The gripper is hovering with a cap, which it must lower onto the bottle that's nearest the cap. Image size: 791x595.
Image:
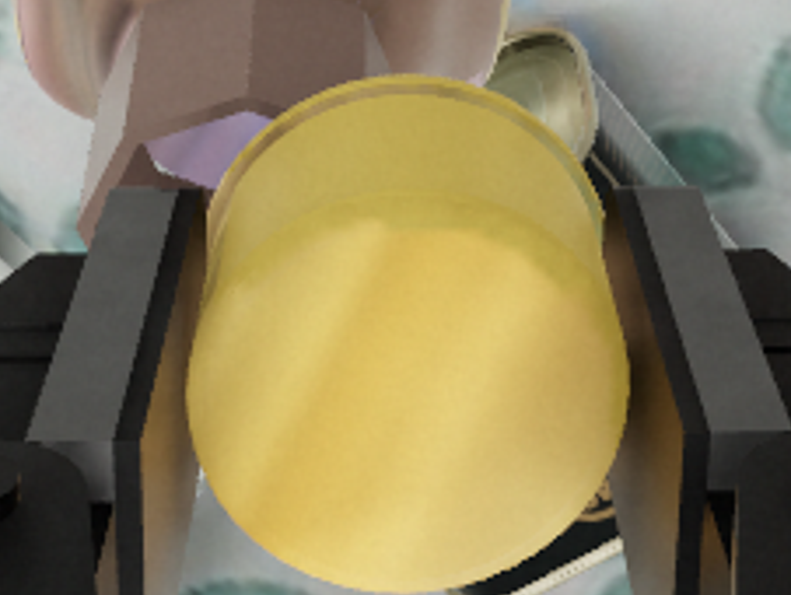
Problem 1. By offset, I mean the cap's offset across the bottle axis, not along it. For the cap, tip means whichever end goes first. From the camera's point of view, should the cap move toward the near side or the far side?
Toward the far side.

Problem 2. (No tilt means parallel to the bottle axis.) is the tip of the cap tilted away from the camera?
yes

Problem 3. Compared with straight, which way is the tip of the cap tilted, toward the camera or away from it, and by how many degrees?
Away from the camera, 15°

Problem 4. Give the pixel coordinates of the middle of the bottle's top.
(244, 231)

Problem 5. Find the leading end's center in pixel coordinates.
(405, 266)

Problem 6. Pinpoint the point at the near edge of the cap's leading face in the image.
(411, 72)

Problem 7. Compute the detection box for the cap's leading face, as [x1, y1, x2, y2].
[197, 72, 609, 451]

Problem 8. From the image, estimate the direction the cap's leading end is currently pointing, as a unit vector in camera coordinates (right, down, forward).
[-0.08, -0.24, 0.97]

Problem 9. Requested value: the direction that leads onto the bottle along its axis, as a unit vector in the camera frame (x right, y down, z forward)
[-0.09, -0.49, 0.87]

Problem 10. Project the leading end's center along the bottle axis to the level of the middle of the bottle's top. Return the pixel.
(403, 221)

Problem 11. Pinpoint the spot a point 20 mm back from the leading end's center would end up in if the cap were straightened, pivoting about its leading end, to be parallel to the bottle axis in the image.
(414, 455)
